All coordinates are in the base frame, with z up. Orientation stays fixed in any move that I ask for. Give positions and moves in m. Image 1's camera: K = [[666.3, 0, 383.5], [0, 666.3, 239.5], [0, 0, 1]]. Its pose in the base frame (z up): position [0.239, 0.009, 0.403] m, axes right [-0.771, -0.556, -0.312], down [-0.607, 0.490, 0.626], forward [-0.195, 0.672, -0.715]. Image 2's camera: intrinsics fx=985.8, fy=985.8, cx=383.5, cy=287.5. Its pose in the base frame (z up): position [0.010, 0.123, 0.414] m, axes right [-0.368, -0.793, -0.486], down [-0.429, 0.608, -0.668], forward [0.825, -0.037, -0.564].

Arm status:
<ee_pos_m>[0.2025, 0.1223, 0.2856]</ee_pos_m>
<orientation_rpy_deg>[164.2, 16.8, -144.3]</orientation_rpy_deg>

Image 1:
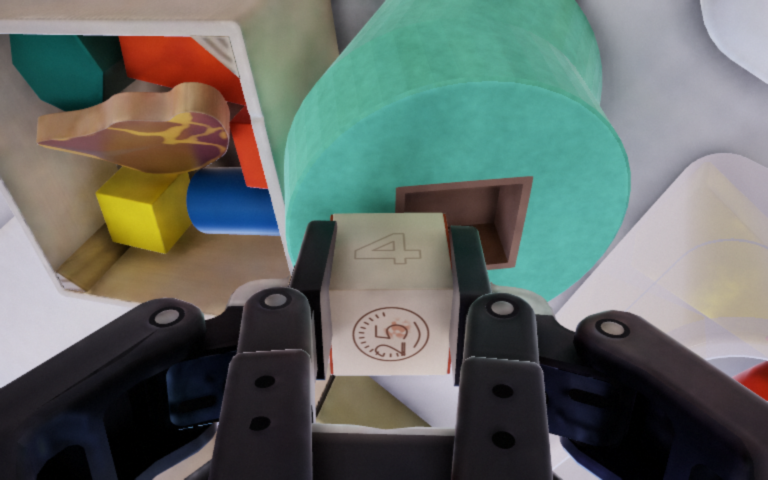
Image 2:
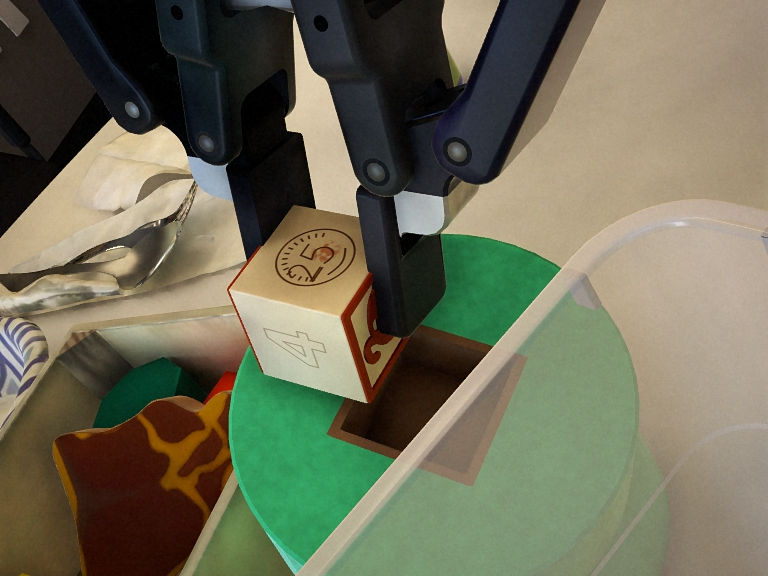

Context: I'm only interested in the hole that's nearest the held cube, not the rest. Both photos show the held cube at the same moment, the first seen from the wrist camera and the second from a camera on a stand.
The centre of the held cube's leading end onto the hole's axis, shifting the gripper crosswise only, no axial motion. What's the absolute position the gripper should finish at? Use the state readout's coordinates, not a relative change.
[0.1858, 0.1120, 0.2764]
